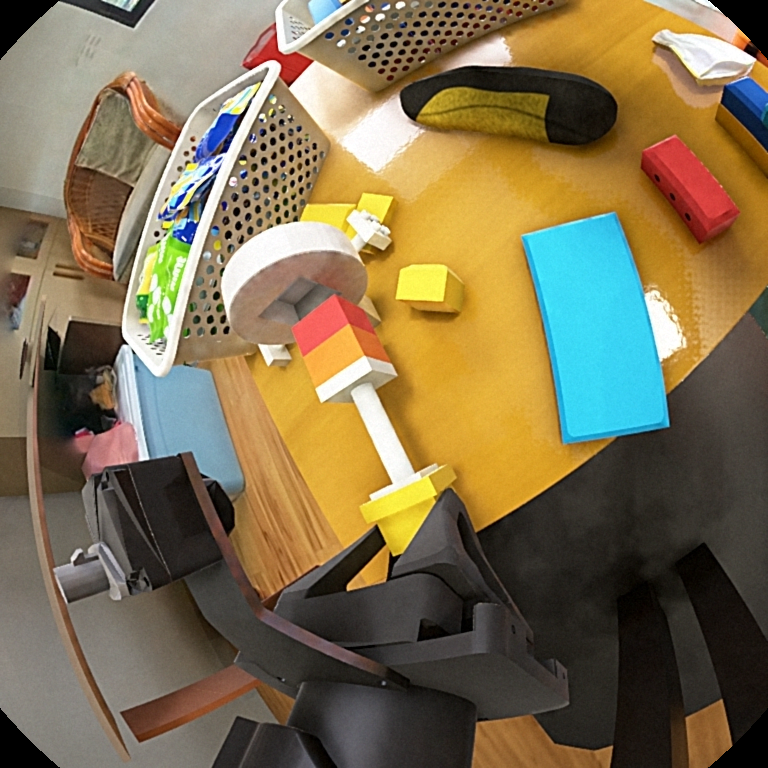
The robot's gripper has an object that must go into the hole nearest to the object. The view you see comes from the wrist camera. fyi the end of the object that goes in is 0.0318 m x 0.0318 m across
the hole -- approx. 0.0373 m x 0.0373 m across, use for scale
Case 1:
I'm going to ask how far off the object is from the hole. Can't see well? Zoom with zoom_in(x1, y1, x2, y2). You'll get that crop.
zoom_in(200, 170, 540, 510)
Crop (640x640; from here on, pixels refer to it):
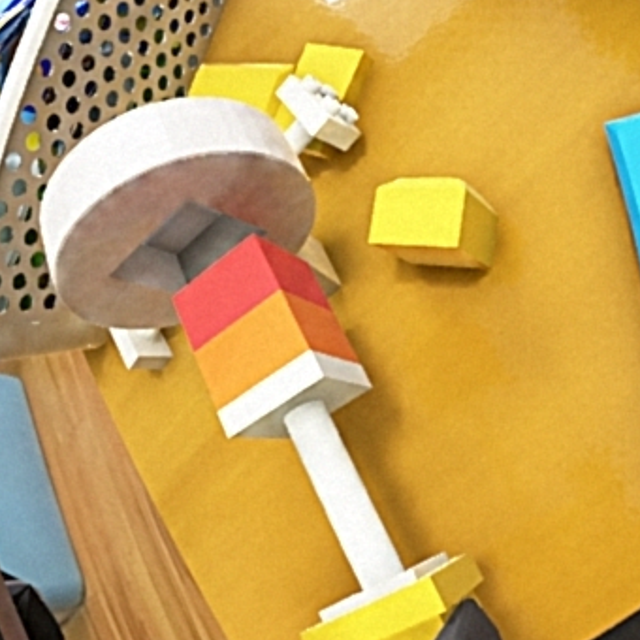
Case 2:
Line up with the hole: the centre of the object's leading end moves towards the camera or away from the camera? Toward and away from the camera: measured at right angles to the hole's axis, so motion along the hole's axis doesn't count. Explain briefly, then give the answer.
Leading end at [242, 279], hole at [189, 253]
Gap along the axis ≈ 14.8 mm
Pushed straight in, it lands at [226, 242]
Its miss has a component of 4.2 px away from the camera
Scale that way ≈ 1.79 px/mm
Offset = 4.2 / 1.79 = 2.3 mm
Answer: towards
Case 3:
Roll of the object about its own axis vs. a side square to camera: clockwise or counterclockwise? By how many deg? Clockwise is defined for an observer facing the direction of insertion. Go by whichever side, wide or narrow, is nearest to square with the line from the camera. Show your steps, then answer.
Across its leading end, its midline runs from [204, 308] to [282, 249]
Square to the camera, that would run from [195, 301] to [289, 257]
So it's rolled about 24° counterclockwise
Answer: counterclockwise, 24 degrees
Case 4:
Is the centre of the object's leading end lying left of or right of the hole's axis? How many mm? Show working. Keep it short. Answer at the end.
Leading end at [242, 279], hole at [189, 253]
Gap along the axis ≈ 14.8 mm
Pushed straight in, it lands at [226, 242]
Its miss has a component of 38.8 px right
Scale that way ≈ 3.2 px/mm
Offset = 38.8 / 3.2 = 12.1 mm
Answer: right, 12.1 mm
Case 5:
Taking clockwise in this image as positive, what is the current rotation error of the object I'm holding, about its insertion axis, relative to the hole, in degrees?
+5°
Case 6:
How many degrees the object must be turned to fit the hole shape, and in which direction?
5° counterclockwise
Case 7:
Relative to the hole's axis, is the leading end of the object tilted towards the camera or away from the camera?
towards
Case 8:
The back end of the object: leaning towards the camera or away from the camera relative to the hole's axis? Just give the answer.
away
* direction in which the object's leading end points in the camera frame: [-0.43, -0.87, 0.26]
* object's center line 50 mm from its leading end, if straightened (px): [304, 424]
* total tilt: 2 degrees
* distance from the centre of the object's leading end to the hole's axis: 12.4 mm
